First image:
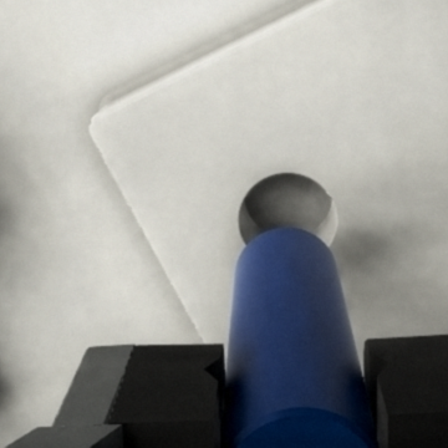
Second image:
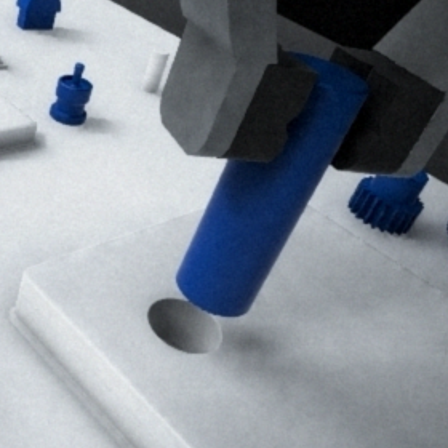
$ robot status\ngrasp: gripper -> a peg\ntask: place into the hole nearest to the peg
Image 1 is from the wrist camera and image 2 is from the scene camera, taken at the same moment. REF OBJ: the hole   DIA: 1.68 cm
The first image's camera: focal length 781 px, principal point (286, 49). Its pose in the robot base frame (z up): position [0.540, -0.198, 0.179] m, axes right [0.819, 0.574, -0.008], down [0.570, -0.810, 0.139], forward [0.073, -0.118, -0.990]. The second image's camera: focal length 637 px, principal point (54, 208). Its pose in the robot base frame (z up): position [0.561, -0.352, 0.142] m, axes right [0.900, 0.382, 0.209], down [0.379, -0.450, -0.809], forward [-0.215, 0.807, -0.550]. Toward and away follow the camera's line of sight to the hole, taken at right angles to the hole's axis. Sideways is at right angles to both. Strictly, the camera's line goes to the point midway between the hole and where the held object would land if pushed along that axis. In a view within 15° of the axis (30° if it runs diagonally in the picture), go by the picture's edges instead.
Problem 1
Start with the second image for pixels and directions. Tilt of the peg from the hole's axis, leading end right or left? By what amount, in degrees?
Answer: Left, 1 deg
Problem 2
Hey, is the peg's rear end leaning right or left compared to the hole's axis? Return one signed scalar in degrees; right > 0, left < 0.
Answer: 1
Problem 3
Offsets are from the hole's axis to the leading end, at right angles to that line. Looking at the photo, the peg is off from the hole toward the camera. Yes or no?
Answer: Yes
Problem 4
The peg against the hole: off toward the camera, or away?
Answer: toward the camera
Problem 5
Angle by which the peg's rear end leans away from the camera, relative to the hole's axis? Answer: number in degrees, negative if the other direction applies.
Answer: 2
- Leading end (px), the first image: (286, 276)
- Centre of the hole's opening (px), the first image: (287, 220)
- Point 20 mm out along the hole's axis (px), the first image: (287, 269)
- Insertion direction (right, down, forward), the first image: [0.01, -0.14, 0.99]
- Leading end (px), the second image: (212, 291)
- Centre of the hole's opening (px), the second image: (184, 324)
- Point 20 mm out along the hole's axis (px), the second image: (216, 255)
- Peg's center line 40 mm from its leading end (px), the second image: (298, 118)
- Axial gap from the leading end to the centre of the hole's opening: 13.7 mm
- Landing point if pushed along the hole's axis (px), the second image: (190, 337)
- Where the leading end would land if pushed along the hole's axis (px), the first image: (286, 242)
